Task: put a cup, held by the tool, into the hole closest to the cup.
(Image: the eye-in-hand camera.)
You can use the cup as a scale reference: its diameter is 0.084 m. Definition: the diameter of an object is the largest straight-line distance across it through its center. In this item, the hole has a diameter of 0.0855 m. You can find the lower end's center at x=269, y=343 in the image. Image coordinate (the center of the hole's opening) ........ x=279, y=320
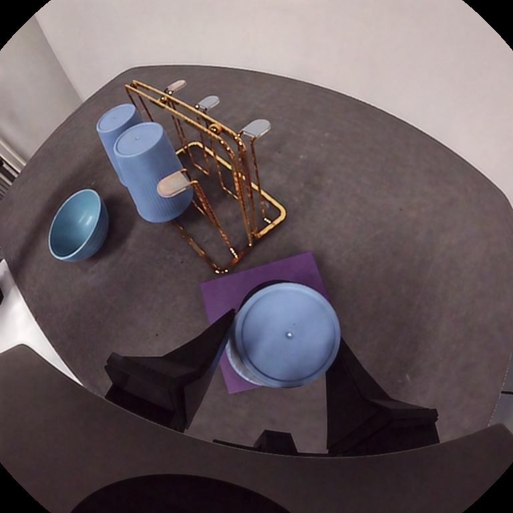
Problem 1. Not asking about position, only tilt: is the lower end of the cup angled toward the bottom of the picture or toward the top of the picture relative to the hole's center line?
down

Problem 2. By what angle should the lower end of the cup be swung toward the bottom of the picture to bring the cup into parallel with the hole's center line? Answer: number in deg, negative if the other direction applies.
-5

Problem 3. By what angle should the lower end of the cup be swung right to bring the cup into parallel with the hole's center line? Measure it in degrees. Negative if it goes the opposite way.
5

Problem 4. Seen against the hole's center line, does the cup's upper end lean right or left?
right

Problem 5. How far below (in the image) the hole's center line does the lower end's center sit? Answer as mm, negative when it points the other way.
23.8

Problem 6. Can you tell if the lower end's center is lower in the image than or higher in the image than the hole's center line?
lower
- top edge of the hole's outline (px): x=278, y=279
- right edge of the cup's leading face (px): x=311, y=342
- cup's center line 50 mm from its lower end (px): x=275, y=340
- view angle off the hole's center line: 5°
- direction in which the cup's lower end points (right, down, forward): [-0.04, 0.41, 0.91]
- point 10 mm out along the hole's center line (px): x=279, y=319

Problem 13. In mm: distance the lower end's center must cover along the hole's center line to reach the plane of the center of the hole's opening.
Hard to tell from nearly end-on: about 0 to 17 mm. A look from the side would help.
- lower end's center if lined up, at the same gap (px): x=279, y=319
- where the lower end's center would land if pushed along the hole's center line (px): x=269, y=343
